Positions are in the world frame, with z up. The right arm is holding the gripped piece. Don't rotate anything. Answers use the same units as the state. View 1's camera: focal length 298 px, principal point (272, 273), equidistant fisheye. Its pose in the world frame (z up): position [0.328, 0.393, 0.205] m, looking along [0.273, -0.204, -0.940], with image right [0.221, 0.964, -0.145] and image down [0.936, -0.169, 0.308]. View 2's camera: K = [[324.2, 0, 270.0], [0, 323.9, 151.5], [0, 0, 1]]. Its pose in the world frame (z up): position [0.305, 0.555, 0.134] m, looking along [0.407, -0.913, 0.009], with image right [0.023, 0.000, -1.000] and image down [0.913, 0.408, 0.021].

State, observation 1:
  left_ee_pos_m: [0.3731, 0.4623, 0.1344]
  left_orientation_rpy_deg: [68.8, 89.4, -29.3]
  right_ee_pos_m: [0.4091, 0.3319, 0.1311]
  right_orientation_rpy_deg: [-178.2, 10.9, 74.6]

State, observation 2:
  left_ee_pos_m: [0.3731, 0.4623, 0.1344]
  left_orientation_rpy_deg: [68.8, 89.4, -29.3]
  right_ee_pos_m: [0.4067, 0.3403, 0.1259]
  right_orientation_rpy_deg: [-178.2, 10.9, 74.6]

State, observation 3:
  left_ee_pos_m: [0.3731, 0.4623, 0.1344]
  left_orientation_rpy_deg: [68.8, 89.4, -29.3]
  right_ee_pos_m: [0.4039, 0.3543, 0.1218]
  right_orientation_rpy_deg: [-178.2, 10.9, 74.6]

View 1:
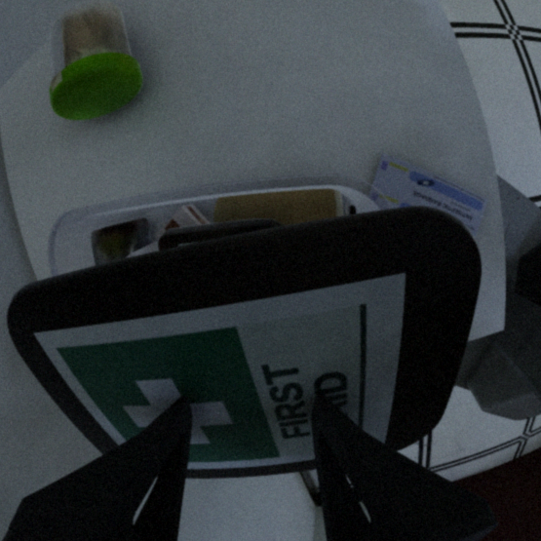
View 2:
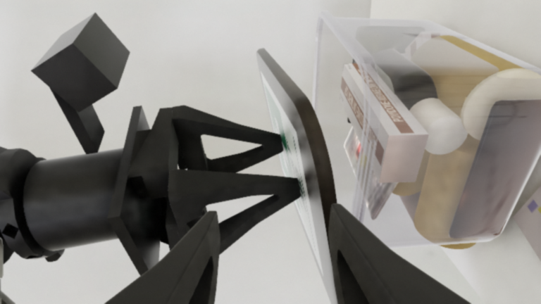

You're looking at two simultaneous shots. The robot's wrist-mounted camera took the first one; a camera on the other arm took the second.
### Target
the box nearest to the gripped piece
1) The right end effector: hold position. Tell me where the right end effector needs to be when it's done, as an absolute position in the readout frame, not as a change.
[0.4039, 0.3543, 0.1218]
